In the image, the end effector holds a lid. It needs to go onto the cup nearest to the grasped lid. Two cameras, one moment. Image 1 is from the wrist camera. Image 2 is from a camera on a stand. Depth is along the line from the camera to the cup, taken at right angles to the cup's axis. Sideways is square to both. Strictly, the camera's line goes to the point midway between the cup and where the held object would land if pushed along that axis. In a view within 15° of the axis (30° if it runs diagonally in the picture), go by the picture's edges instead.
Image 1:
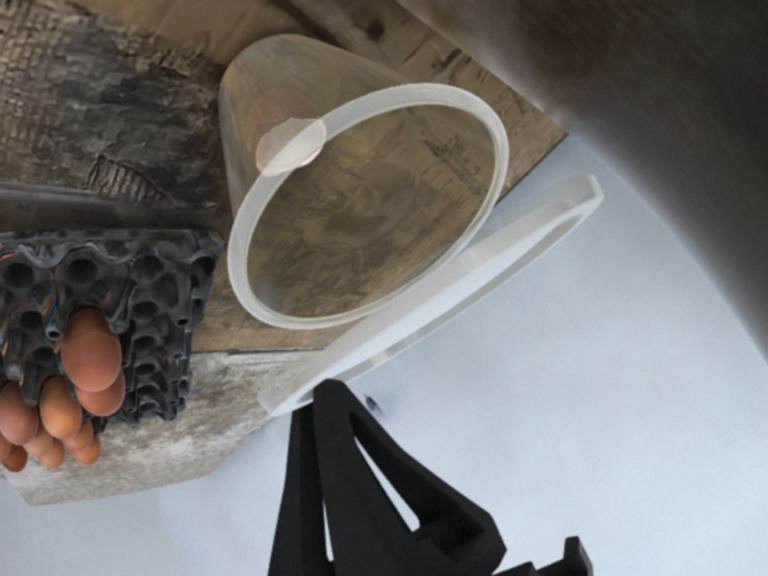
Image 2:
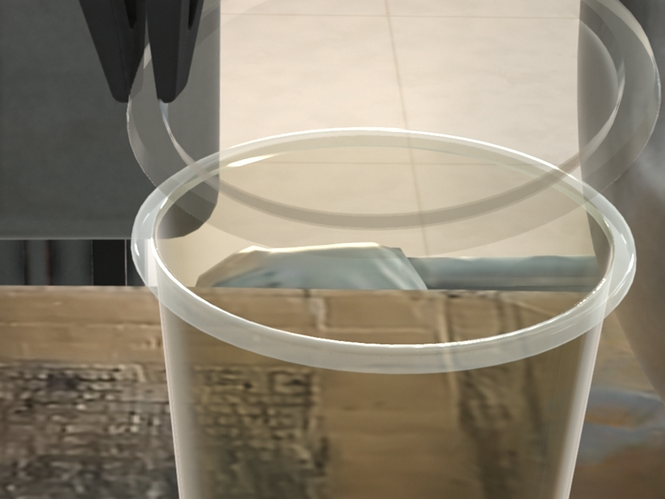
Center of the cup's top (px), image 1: [389, 236]
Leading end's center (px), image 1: [435, 302]
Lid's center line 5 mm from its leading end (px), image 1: [444, 316]
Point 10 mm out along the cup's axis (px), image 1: [405, 257]
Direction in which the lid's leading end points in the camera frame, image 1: [-0.52, -0.82, 0.22]
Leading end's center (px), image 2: [392, 93]
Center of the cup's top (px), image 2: [384, 229]
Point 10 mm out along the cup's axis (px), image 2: [385, 187]
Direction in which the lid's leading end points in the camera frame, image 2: [0.07, 0.78, 0.62]
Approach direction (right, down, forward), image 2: [-0.03, 0.89, 0.46]
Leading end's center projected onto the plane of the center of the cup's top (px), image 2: [386, 220]
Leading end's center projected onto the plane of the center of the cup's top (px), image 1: [384, 232]
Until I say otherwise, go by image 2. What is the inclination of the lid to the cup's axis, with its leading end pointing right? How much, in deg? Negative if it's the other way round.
5
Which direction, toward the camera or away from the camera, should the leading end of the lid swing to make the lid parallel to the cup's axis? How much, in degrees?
Toward, 11 deg
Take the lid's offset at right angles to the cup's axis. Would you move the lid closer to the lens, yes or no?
Yes
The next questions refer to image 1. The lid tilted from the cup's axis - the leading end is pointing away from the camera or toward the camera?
Toward
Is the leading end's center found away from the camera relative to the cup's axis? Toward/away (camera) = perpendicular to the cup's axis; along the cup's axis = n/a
No
